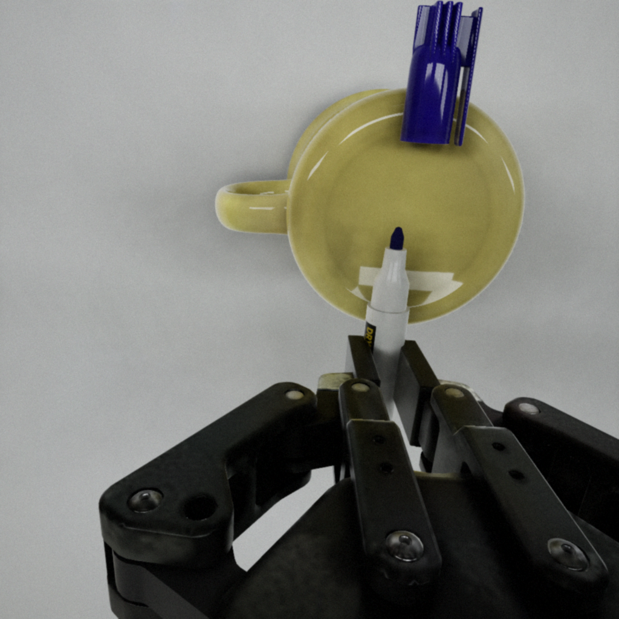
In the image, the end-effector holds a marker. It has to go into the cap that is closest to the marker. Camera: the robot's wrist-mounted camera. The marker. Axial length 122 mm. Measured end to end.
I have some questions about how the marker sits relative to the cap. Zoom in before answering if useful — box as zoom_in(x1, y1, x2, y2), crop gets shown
zoom_in(270, 80, 500, 310)
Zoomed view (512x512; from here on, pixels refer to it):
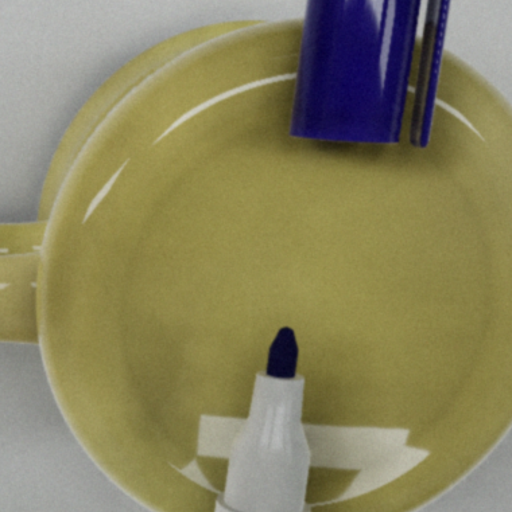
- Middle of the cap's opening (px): (342, 140)
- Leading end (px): (287, 326)
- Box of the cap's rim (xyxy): [296, 136, 389, 143]
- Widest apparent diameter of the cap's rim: 93 px
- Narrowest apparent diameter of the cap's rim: 4 px
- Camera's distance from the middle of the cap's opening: 16.0 cm
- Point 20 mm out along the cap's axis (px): (322, 278)
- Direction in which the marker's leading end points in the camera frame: [0.07, -0.94, -0.34]
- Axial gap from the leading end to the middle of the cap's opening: 26.5 mm
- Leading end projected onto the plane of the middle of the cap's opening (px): (312, 139)
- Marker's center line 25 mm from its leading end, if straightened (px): (266, 480)
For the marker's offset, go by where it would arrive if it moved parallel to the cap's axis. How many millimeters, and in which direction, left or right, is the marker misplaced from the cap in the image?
4.3 mm, left
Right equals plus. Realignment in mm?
4.3 mm
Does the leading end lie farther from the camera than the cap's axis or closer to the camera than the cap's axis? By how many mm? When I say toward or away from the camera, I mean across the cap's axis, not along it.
Hard to tell from this view: probably between 11.0 mm closer and 11.0 mm farther. A closer look or another angle would help.
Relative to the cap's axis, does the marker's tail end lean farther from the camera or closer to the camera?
Closer
